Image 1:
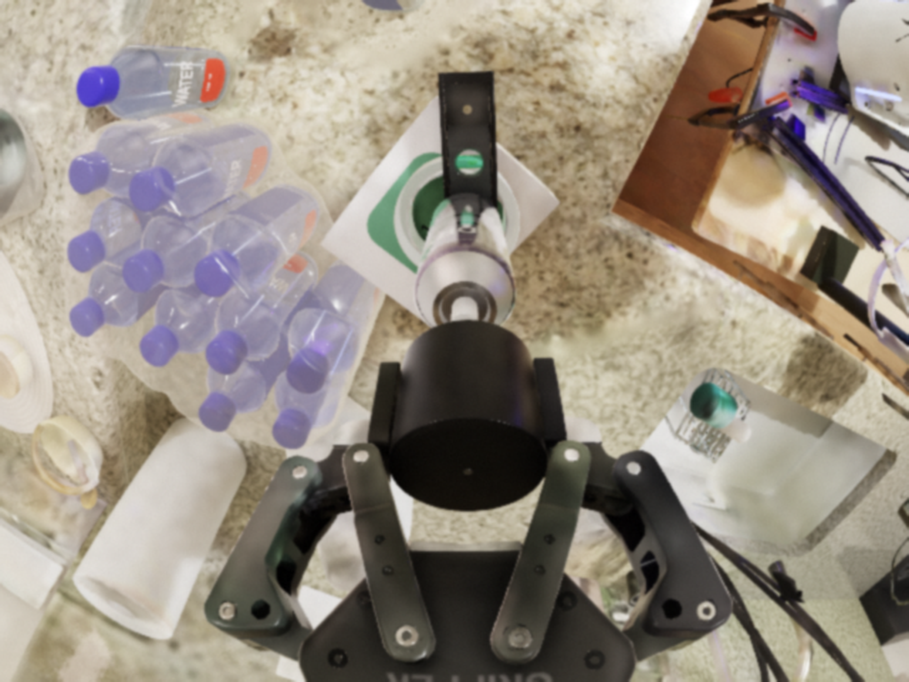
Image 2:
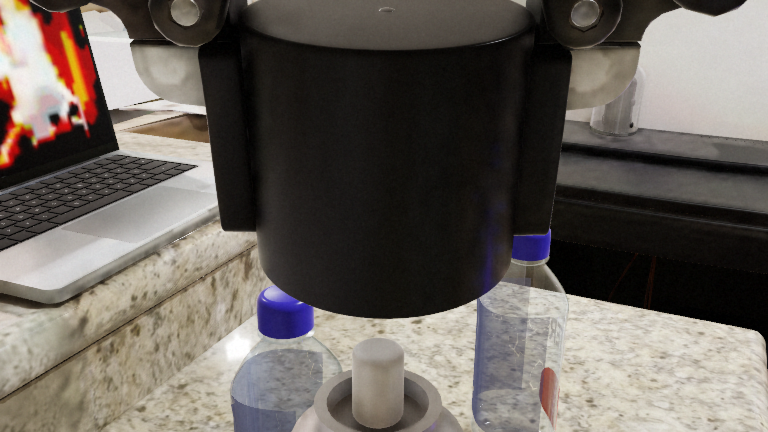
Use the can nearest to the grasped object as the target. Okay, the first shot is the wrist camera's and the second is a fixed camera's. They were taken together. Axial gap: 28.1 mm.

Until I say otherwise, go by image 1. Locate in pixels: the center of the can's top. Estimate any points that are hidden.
[464, 325]

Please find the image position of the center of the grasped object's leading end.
[467, 372]

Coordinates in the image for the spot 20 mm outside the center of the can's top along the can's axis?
[463, 348]

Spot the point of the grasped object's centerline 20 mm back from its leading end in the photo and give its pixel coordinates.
[467, 410]

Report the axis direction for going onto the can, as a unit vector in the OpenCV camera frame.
[0.03, -0.50, 0.87]

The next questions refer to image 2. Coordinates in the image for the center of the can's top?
[377, 348]

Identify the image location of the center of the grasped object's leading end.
[385, 244]

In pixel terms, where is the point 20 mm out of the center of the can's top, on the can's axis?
[378, 268]

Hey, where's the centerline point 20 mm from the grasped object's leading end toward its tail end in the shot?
[385, 155]

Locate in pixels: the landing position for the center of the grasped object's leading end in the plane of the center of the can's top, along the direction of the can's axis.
[384, 363]

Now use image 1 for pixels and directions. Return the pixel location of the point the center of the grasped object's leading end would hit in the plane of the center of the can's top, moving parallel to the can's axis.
[468, 337]

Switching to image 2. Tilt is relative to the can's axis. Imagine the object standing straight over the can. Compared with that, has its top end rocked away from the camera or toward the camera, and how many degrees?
Toward the camera, 8.3 degrees.

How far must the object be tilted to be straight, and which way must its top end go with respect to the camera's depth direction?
8.3 degrees, top end away from the camera

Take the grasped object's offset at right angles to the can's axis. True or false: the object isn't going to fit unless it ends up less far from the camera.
False

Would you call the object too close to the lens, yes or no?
Yes

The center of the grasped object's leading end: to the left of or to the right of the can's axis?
Right

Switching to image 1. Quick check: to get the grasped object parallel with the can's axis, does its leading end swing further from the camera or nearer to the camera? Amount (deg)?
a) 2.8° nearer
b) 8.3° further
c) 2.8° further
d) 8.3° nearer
b

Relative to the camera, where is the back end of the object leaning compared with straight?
Away from the camera
